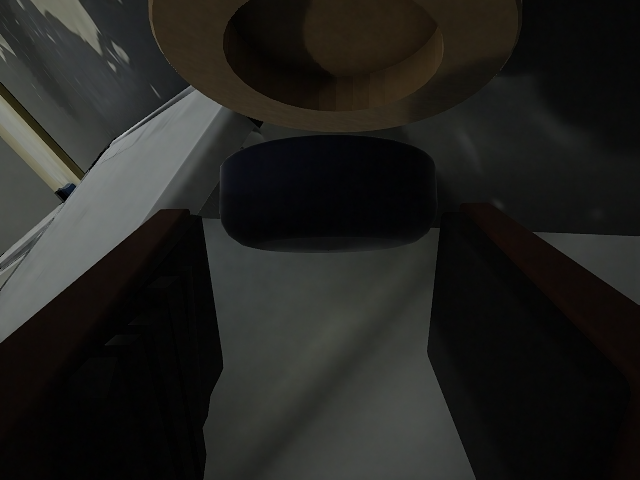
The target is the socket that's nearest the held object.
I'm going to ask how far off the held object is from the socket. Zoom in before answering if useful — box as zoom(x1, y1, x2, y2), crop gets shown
zoom(100, 0, 490, 390)
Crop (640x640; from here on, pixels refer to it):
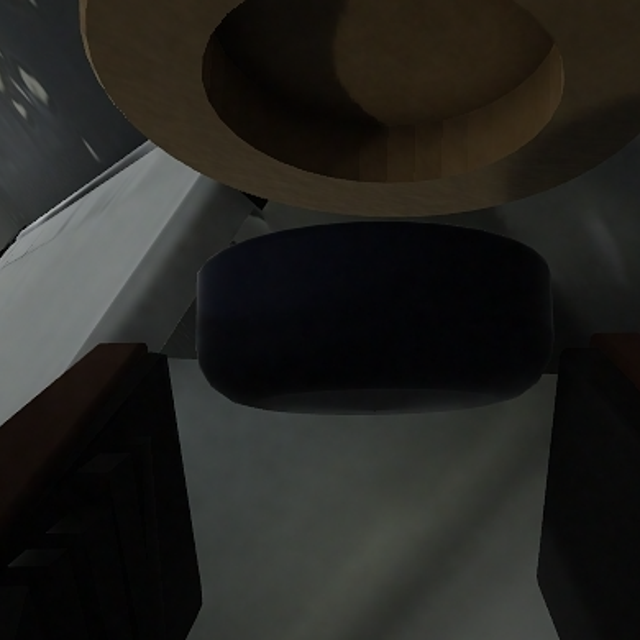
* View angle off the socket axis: 57.5 degrees
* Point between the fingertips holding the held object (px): [371, 474]
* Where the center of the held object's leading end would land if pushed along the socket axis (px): [379, 111]
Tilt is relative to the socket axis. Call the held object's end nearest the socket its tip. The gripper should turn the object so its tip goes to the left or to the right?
So the tip goes to the right.
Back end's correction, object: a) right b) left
b
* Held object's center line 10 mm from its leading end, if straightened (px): [368, 379]
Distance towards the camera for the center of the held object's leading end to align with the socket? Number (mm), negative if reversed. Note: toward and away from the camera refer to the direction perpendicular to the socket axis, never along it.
+1.9
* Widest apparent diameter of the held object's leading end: 352 px
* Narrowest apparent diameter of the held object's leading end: 101 px
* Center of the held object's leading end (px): [372, 280]
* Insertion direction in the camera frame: [0.04, -0.98, 0.17]
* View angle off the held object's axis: 73.9 degrees
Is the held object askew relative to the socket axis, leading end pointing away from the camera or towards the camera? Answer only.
Towards
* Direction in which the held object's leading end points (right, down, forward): [-0.02, -0.99, 0.12]
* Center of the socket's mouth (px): [381, 100]
